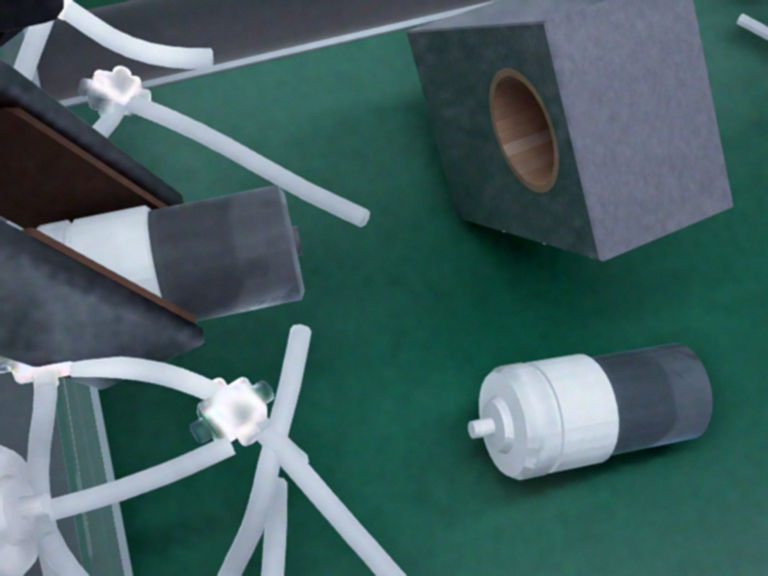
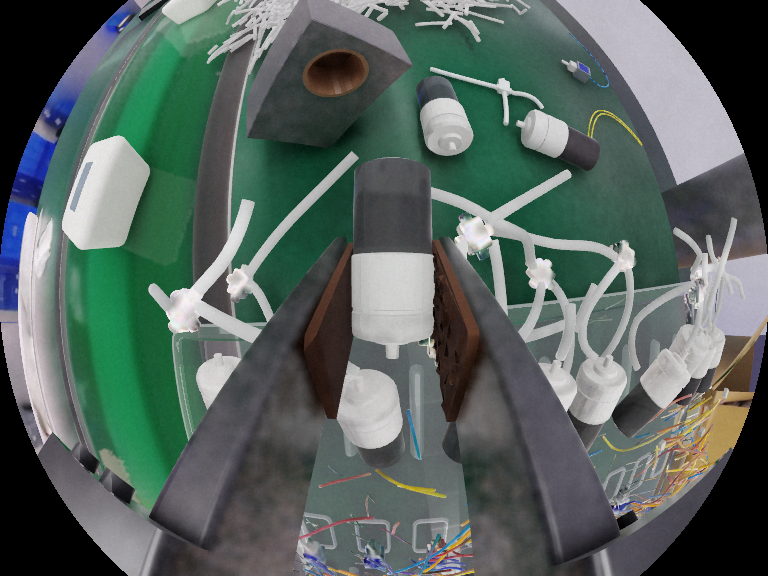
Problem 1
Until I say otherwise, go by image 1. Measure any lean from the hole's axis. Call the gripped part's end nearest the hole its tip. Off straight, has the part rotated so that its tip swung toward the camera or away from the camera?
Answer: Toward the camera
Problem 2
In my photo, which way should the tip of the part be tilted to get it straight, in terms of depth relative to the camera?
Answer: Away from the camera
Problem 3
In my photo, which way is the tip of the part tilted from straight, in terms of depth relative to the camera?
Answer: Toward the camera
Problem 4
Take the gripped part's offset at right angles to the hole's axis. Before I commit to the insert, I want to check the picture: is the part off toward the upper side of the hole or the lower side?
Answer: It's off toward the lower side in the picture.
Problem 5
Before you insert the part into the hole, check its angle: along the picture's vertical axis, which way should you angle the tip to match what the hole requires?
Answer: Up
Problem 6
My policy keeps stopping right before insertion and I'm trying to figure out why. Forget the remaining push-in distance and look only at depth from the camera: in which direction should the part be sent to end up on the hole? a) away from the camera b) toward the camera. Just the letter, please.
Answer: a
